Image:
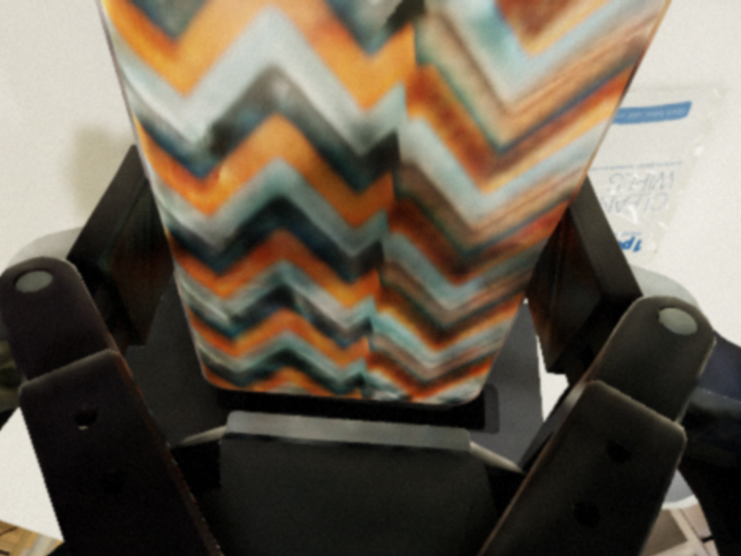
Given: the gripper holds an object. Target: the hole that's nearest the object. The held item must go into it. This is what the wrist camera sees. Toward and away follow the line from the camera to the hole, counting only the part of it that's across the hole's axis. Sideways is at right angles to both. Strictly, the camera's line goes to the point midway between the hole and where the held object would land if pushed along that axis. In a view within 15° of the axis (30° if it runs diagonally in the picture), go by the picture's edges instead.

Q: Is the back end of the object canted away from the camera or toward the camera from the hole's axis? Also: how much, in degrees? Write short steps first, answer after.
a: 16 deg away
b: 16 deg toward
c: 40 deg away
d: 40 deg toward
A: Leading end at (340, 380)
50 mm back along its center line: (352, 244)
If it were straight, that would be at (366, 304)
The difference has a component of 56.1 px away from the camera
At about 4.02 px/mm, that's 56.1 / 4.02 = 14.0 mm
Its back end leans asin(14.0 / 50) = 16° that way, so its leading end points toward the camera
So: a
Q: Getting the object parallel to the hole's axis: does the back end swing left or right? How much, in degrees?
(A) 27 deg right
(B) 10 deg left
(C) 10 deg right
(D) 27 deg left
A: C
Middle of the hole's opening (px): (362, 396)
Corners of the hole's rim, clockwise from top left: (238, 361), (483, 386), (485, 430), (231, 406)
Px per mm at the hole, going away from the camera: 2.9
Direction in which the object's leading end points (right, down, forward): [-0.04, 0.61, 0.79]
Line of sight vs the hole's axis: 19 deg
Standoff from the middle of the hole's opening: 6.8 mm
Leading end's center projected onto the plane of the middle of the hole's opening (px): (337, 387)
